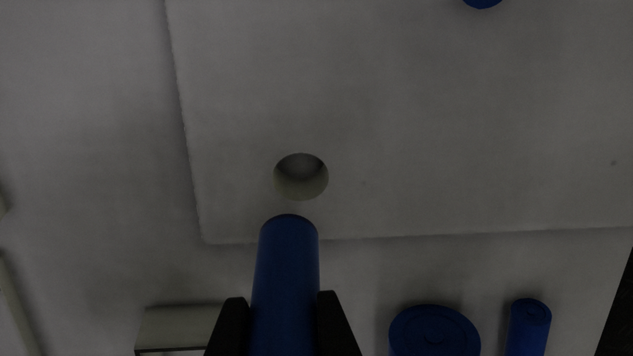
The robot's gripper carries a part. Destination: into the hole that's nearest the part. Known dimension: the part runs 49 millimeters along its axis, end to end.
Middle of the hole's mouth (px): (300, 177)
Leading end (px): (288, 237)
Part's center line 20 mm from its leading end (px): (286, 288)
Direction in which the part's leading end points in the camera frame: [-0.01, -0.52, 0.86]
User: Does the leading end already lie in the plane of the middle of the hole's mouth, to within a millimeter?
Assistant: No
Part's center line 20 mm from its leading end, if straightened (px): (289, 288)
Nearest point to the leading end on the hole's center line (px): (302, 223)
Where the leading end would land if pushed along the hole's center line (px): (288, 190)
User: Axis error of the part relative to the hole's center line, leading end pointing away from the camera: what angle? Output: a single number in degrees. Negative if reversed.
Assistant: 0
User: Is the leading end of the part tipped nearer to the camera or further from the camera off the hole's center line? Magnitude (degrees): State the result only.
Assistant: 0 degrees
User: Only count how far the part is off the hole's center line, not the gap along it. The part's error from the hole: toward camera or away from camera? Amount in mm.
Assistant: Away from camera, 4 mm.
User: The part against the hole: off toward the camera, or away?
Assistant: away
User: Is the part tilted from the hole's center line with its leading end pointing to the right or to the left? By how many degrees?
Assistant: Right, 2 degrees
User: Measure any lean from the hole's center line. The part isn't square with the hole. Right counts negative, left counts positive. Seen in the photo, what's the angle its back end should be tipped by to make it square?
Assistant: -2°
